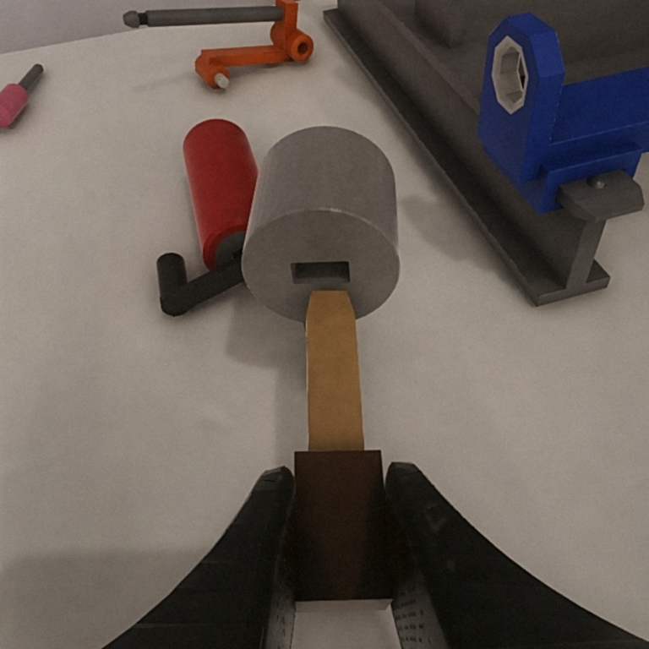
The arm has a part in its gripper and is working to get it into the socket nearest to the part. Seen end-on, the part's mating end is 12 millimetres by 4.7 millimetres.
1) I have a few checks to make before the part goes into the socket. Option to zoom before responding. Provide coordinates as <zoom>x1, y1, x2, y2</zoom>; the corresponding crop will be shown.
<zoom>200, 210, 460, 470</zoom>
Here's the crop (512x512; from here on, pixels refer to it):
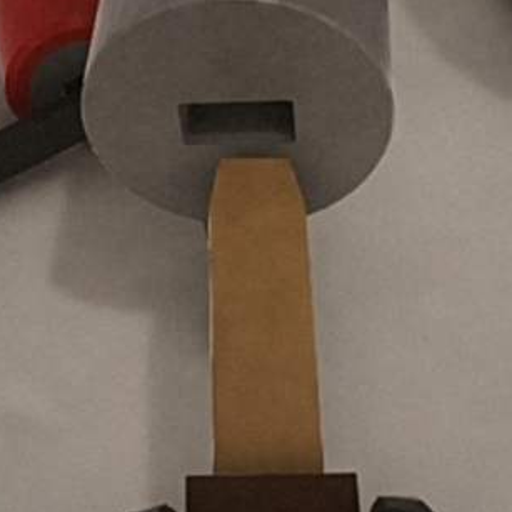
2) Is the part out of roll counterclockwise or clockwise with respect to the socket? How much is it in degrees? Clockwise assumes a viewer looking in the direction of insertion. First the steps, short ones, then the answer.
Across its leading end, its midline runs from [217, 161] to [290, 160]
Matched to the socket, that would run from [218, 163] to [290, 158]
So it's rolled about 6° clockwise
Answer: 6 degrees clockwise
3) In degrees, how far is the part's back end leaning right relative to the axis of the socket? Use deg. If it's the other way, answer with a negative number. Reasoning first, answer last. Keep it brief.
Leading end at [254, 161]
30 mm back along its center line: [263, 367]
If it were straight, that would be at [244, 349]
The difference has a component of 20.3 px right
At about 8.74 px/mm, that's 20.3 / 8.74 = 2.3 mm
Its back end leans asin(2.3 / 30) = 4° that way, so its leading end points left
Answer: 4
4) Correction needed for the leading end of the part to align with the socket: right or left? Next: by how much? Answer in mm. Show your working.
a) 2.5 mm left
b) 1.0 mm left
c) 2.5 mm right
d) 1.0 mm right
Leading end at [254, 161], socket at [237, 123]
Gap along the axis ≈ 2.2 mm
Pushed straight in, it lands at [255, 149]
Its miss has a component of 19.3 px right
Scale that way ≈ 7.71 px/mm
Offset = 19.3 / 7.71 = 2.5 mm
Answer: a
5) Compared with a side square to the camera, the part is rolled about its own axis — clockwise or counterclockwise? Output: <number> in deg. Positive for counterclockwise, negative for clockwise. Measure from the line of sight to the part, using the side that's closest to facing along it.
-4
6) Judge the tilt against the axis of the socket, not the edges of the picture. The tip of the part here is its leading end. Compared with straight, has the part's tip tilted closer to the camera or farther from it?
Closer to the camera.
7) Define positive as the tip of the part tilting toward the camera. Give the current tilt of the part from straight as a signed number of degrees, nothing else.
7
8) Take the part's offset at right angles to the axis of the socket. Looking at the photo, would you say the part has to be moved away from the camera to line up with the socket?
No
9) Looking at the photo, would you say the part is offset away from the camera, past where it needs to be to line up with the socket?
Yes
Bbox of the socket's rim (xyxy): [176, 100, 296, 145]
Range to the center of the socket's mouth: 15.4 cm
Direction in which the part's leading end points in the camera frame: [-0.03, -0.83, 0.56]
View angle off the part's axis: 53 degrees
